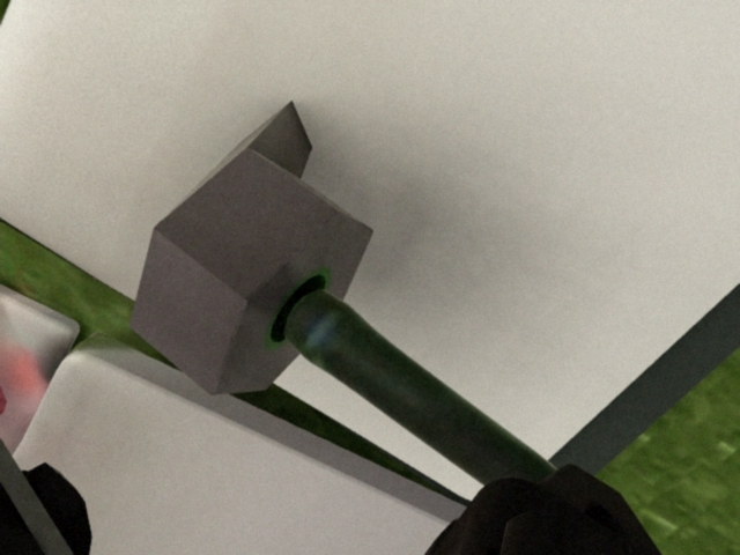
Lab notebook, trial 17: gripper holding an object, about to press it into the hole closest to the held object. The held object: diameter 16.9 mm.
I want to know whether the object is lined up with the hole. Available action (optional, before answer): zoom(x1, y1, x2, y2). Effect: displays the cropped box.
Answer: zoom(160, 160, 490, 490)
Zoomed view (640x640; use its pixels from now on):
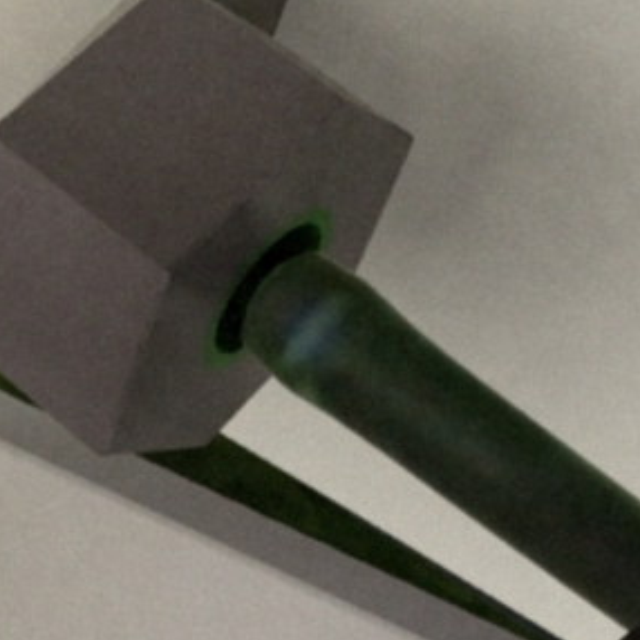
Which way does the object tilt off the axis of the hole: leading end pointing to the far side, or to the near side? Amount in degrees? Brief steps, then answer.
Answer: If it were straight, the object would be seen about 71° from end-on
It's seen about 71° from end-on
Its tail end leans 71 - 71 = 0°
Answer: 0 deg
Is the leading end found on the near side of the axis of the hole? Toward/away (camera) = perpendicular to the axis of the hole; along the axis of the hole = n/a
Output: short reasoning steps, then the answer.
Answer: Leading end at (268, 290), hole at (269, 288)
Gap along the axis ≈ 2.8 mm
Pushed straight in, it lands at (252, 278)
Its miss has a component of 20.0 px to the near side
Scale that way ≈ 2.53 px/mm
Offset = 20.0 / 2.53 = 7.9 mm
Answer: yes
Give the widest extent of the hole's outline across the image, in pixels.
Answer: 161 px
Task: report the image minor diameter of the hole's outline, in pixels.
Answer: 53 px
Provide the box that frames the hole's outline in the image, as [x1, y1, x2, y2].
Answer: [215, 223, 320, 353]
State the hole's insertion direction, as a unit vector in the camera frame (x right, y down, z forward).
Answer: [-0.78, -0.56, 0.28]
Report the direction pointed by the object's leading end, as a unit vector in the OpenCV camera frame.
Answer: [-0.78, -0.56, 0.27]
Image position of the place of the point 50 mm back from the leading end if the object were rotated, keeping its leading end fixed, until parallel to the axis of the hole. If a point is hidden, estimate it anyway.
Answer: (579, 527)
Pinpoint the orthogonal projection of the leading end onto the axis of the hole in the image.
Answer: (284, 300)
